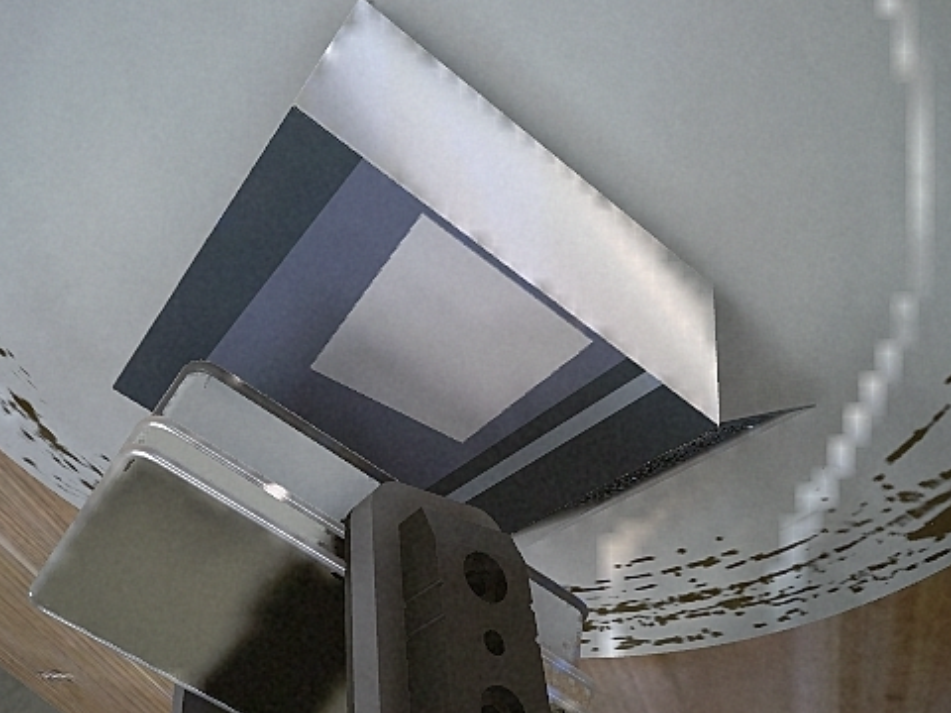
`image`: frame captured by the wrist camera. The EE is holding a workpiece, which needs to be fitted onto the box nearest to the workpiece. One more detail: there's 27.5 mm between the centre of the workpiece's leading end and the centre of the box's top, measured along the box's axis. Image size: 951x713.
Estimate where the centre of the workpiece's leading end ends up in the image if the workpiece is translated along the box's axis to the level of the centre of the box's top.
[365, 435]

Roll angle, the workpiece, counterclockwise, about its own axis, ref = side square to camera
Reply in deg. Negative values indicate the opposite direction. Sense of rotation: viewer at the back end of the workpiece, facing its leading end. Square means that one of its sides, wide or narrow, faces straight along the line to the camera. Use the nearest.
-20

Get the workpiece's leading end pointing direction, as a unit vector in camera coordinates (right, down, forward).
[0.25, -0.68, 0.69]

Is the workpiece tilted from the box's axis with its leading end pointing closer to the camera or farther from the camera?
farther

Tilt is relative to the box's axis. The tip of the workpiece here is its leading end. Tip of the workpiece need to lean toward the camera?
Yes

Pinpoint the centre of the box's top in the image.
[380, 407]

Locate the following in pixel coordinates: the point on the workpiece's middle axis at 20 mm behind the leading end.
[290, 661]

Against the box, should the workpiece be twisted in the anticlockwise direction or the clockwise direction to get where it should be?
clockwise

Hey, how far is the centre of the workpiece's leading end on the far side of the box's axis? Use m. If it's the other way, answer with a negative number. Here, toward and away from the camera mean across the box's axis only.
0.0089

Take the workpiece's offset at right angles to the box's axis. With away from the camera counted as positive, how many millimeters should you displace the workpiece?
-8.9 mm

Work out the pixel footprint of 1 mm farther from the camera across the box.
3.7

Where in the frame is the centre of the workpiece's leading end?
[325, 556]
